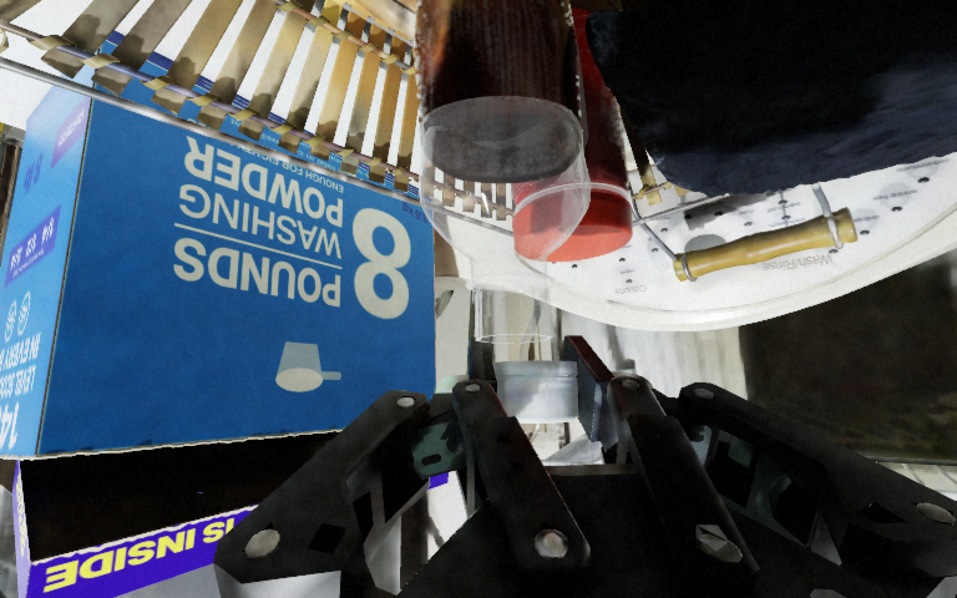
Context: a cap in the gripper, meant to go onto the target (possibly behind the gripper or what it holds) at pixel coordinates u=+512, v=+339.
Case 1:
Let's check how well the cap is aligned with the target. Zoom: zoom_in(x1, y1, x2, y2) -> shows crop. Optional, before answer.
zoom_in(380, 250, 590, 460)
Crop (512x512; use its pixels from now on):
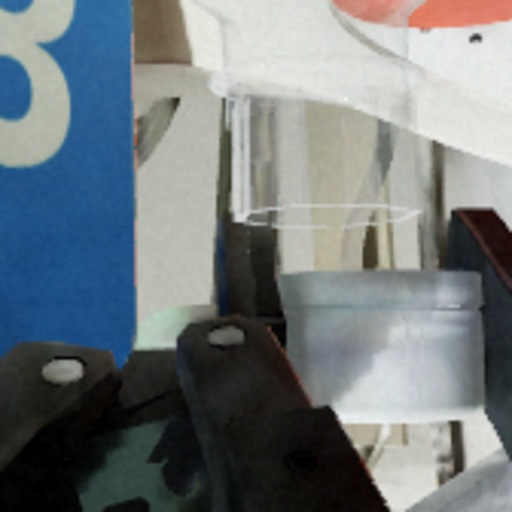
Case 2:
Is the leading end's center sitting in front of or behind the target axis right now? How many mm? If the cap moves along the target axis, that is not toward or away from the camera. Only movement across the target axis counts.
Hard to tell from this view: somewhere between 1.0 mm behind and 16.0 mm behind. I'd look again from closer, or from another side.
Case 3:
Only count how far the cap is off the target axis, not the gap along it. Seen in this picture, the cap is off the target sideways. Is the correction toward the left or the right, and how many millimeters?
Toward the left, 6.2 mm
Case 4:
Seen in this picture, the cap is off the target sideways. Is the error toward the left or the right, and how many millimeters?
Toward the right, 6.2 mm
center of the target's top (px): [324, 216]
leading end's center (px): [371, 275]
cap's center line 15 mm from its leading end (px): [374, 383]
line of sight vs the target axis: 83°
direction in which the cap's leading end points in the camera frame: [-0.01, -0.98, 0.20]
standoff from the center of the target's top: 7.7 mm
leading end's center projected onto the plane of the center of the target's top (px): [368, 221]
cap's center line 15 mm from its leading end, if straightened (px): [375, 383]
